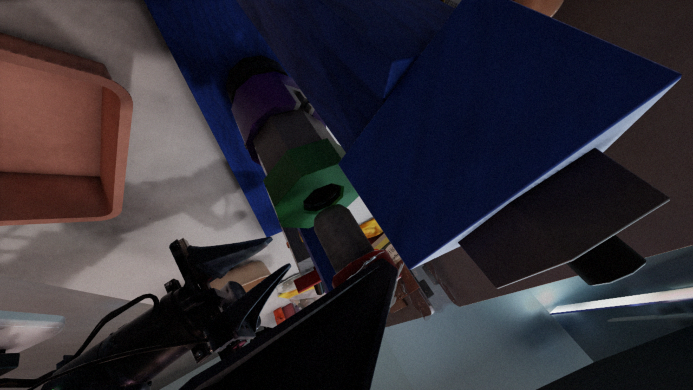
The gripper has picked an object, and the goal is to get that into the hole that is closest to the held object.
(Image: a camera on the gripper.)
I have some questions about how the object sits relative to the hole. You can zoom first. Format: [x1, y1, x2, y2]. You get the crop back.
[250, 150, 390, 290]
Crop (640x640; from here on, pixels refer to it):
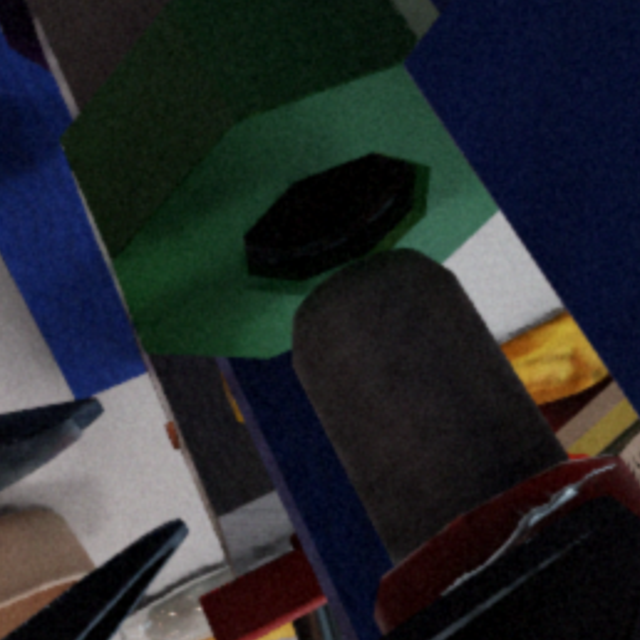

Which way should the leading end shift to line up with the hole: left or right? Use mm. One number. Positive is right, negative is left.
1.9

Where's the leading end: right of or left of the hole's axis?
Left

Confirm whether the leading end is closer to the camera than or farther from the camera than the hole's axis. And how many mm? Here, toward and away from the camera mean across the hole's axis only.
2.4 mm closer

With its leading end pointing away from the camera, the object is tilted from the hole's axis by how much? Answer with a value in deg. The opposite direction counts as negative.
-0.7

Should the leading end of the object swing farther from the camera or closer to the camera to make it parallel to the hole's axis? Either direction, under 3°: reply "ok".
ok
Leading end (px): [360, 295]
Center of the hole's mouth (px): [337, 225]
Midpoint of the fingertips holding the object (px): [580, 561]
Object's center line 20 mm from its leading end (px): [430, 418]
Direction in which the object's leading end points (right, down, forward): [-0.48, -0.75, 0.45]
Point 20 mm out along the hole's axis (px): [400, 336]
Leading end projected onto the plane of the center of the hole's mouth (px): [321, 225]
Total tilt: 0.7°
